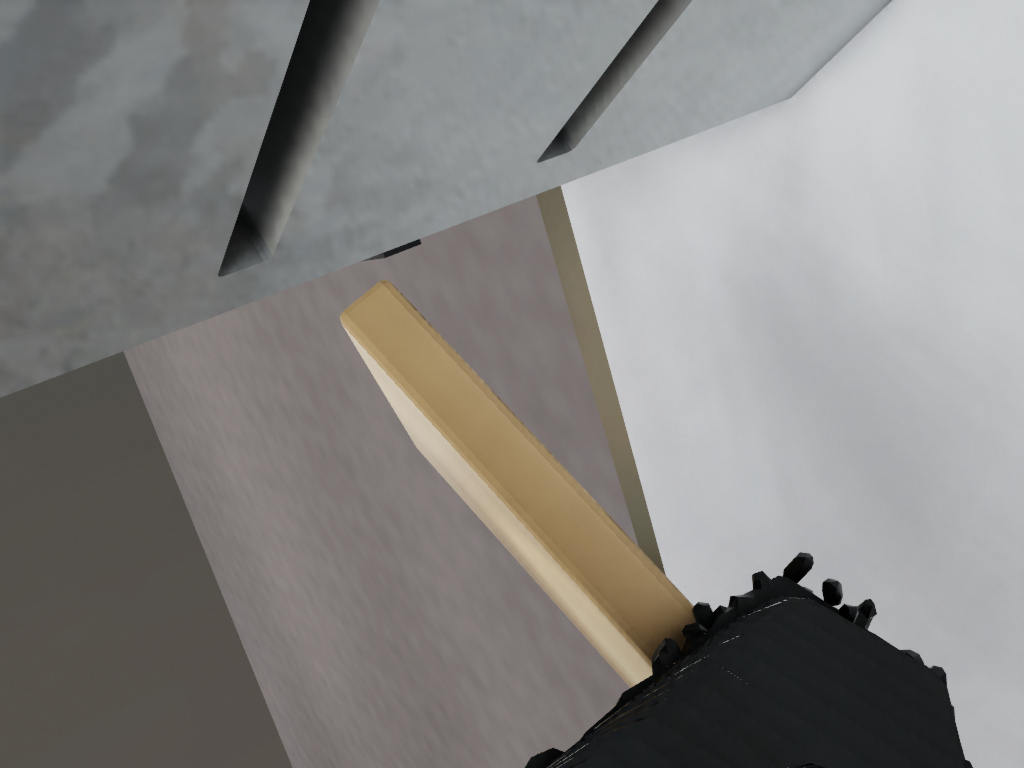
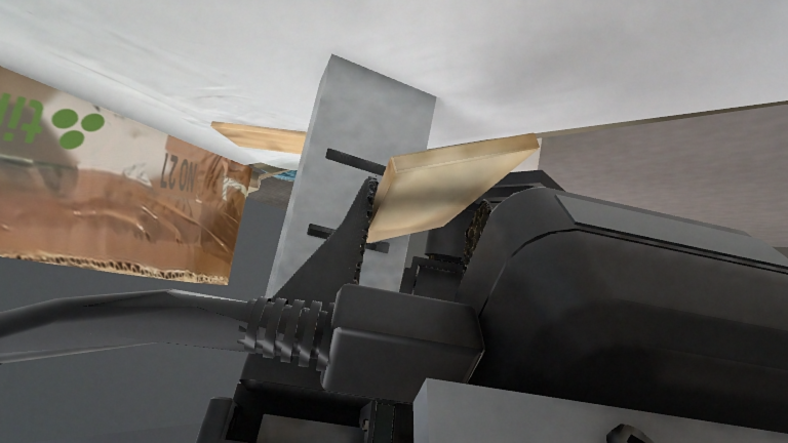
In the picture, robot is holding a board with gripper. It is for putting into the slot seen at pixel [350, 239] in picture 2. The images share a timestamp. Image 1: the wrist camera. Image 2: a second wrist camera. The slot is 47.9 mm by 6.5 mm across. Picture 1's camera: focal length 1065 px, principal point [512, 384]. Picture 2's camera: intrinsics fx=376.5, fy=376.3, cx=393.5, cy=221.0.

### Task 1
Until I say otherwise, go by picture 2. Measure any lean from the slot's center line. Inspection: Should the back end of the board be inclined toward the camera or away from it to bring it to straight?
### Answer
The back end should be inclined 9° away from the camera.
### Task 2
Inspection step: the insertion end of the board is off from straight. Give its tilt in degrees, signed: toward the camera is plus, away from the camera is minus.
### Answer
-9°
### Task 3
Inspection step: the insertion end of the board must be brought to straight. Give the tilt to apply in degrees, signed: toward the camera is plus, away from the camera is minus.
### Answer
9°
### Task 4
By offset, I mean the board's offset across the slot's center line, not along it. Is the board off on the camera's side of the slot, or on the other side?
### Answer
the other side
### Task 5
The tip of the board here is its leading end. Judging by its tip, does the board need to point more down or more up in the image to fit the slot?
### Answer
up
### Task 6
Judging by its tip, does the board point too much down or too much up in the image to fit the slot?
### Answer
down
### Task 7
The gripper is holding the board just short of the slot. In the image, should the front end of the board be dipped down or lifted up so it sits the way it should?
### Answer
up
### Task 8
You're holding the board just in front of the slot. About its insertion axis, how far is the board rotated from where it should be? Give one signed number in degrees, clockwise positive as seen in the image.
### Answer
-24°
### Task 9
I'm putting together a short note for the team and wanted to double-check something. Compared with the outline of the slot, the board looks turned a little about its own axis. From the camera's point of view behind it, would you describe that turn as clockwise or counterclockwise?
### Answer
Counterclockwise
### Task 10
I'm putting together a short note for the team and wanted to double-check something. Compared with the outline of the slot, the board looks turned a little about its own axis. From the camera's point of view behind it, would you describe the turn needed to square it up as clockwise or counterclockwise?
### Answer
Clockwise
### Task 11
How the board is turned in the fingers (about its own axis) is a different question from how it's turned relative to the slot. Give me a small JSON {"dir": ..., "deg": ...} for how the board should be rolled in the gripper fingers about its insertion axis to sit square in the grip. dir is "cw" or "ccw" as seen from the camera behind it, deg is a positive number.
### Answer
{"dir": "cw", "deg": 24}
